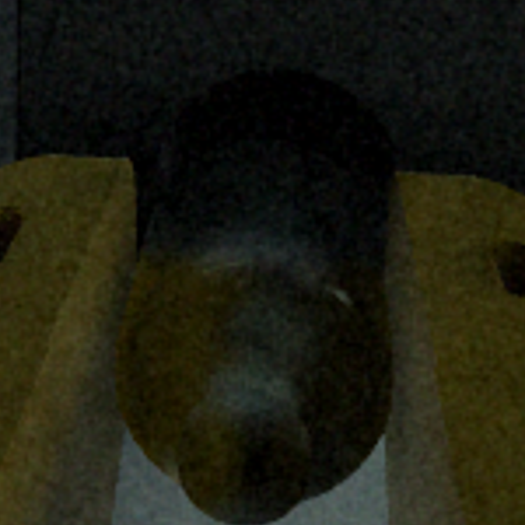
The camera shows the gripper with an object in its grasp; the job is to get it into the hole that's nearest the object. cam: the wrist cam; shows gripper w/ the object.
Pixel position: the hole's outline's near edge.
x=288, y=69

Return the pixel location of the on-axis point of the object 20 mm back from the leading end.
x=245, y=440

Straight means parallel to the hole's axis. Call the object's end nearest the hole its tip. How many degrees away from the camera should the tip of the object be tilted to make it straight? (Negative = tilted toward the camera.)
5°

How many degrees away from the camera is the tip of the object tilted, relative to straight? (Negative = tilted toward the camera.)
-5°

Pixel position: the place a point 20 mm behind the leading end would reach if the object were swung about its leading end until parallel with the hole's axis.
x=253, y=408

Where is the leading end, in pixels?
x=267, y=250

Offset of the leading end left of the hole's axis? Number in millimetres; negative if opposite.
0.3

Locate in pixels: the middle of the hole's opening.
x=278, y=190

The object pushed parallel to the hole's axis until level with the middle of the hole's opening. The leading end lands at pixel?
x=269, y=231

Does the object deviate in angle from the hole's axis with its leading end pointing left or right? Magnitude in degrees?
Right, 1°

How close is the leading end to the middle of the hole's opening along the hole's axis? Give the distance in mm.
3.1 mm

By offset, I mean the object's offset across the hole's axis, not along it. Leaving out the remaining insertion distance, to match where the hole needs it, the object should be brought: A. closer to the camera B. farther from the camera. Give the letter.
A

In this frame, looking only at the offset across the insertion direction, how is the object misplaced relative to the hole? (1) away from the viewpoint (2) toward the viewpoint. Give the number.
1

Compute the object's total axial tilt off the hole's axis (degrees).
5°
